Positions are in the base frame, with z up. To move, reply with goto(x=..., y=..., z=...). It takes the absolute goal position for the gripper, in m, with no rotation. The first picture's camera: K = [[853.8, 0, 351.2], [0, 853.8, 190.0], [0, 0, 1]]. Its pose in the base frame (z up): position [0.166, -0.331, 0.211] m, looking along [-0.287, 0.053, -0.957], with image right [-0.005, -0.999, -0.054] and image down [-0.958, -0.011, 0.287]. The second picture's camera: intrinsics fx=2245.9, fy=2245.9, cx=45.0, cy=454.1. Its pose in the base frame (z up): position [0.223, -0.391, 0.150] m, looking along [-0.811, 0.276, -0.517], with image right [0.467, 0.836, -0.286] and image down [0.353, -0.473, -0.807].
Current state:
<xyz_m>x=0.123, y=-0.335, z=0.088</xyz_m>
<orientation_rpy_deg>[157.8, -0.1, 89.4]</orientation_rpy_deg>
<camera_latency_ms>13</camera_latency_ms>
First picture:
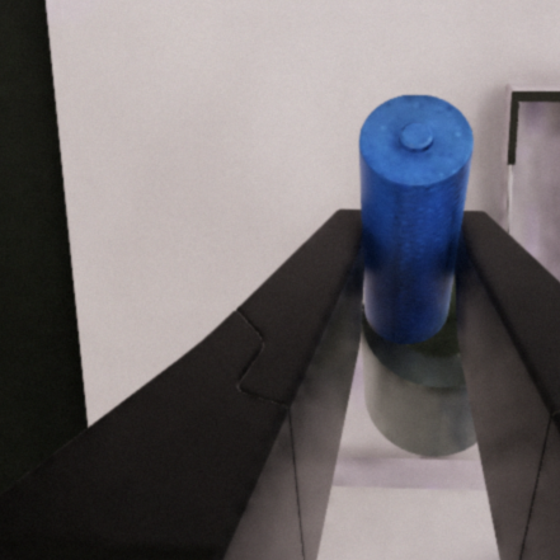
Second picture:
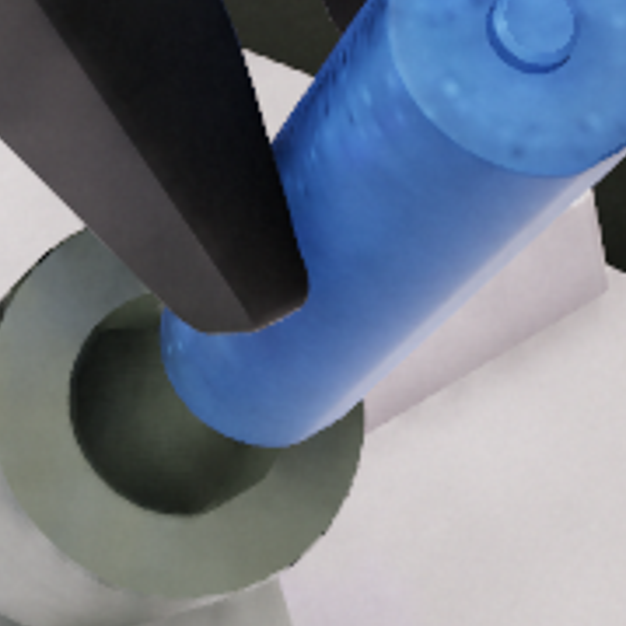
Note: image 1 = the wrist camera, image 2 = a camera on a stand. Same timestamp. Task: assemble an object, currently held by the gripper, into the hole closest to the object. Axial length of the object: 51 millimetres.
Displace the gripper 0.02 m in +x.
goto(x=0.143, y=-0.335, z=0.088)

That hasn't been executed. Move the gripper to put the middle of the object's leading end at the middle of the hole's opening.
goto(x=0.120, y=-0.341, z=0.085)

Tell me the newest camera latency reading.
13 ms
